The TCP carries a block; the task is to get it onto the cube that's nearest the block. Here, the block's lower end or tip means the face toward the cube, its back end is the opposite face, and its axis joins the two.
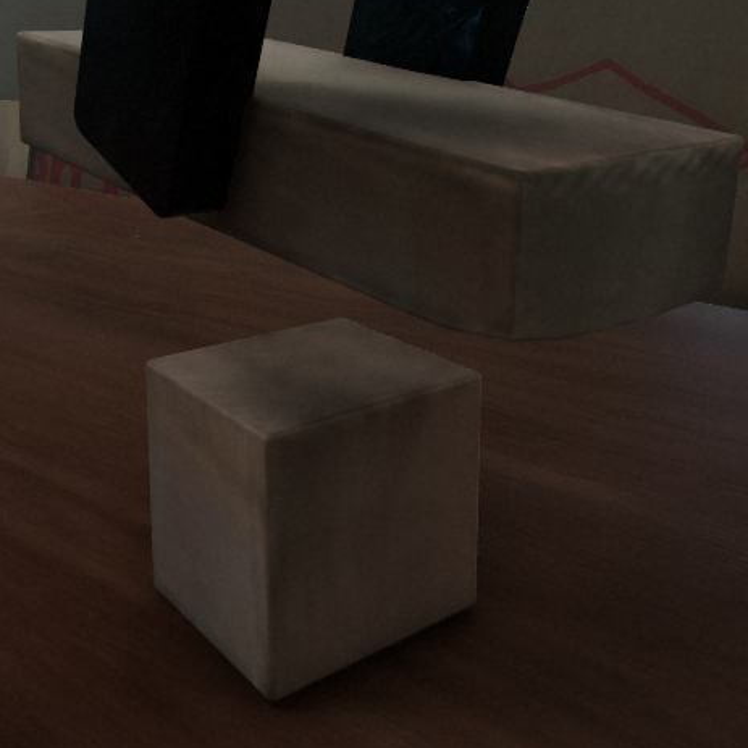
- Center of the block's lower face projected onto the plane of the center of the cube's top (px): (310, 367)
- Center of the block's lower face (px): (308, 204)

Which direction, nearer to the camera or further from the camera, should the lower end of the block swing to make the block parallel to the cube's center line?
Nearer

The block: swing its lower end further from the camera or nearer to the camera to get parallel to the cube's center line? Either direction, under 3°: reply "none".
Nearer

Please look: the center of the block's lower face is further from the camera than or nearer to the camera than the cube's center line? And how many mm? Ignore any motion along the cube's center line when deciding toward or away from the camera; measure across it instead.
Nearer, 0.7 mm
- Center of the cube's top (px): (311, 365)
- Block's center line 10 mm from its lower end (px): (310, 116)

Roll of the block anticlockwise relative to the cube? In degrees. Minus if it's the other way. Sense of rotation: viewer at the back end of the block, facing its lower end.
4
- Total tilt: 5°
